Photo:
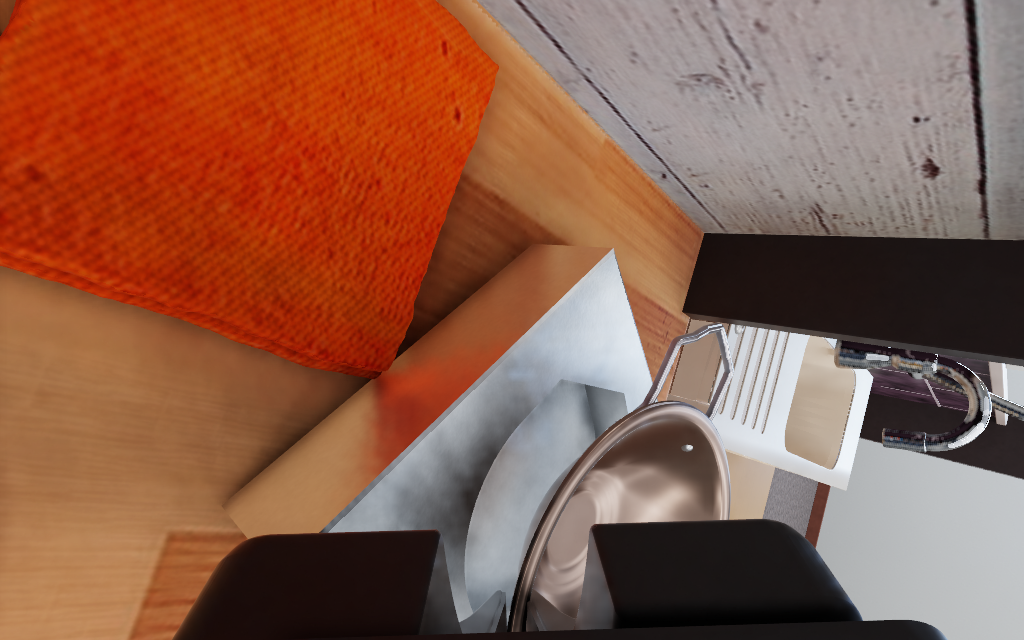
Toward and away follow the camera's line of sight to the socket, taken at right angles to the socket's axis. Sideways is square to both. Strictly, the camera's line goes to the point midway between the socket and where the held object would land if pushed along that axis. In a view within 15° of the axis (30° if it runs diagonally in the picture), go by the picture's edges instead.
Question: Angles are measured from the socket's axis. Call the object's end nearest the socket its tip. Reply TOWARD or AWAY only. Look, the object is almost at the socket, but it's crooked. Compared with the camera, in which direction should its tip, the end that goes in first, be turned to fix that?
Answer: TOWARD
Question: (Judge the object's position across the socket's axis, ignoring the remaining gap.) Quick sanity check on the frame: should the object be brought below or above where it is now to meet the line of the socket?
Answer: Above
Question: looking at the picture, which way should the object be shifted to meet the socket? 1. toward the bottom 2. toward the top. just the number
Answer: 2
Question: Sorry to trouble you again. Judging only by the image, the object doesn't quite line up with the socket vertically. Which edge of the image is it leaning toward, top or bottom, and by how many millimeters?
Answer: Bottom, 4.2 mm
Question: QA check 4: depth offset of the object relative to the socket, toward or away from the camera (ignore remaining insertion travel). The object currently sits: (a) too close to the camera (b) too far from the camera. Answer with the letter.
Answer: b
